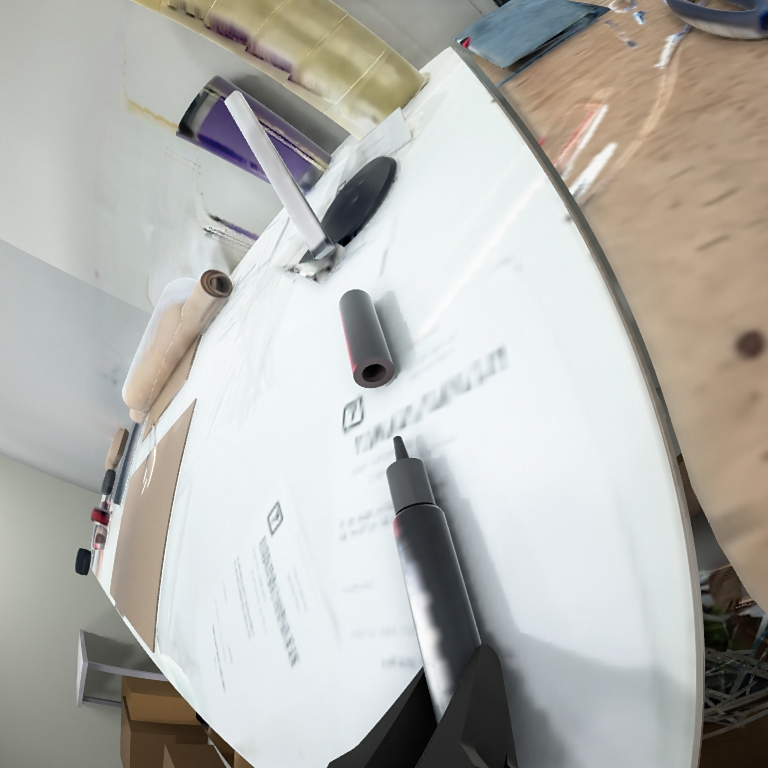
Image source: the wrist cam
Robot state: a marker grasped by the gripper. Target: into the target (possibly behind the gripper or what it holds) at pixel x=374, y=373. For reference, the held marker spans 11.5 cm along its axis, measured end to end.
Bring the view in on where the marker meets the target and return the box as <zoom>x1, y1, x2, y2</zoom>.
<zoom>220, 310, 470, 560</zoom>
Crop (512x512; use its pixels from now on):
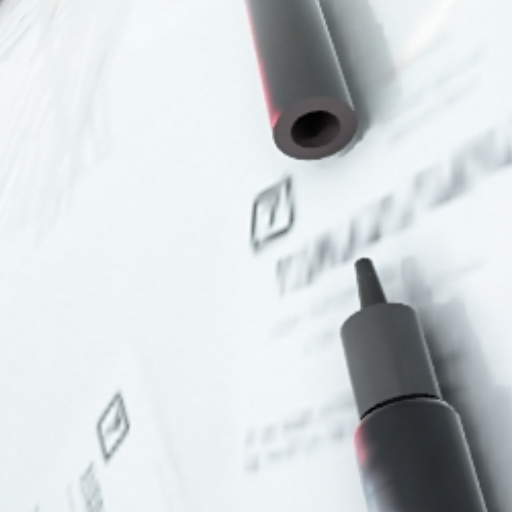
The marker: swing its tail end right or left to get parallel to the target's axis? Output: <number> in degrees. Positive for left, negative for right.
-1.3
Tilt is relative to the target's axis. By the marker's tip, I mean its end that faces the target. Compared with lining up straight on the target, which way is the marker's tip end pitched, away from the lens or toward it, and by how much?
Away from the lens, 2.9°
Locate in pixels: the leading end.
(363, 262)
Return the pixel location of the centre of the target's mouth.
(315, 129)
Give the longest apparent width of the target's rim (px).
51 px
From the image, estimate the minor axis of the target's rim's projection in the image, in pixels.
36 px
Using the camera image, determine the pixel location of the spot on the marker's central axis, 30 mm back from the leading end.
(406, 432)
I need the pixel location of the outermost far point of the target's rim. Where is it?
(320, 146)
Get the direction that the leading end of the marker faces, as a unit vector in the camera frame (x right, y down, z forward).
[-0.17, -0.67, 0.72]
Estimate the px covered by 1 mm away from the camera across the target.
4.0
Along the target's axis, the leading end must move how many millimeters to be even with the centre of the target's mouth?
28.8 mm
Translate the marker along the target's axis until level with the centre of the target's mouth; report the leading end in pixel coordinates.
(326, 134)
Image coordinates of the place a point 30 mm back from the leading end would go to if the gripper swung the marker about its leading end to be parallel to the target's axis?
(412, 435)
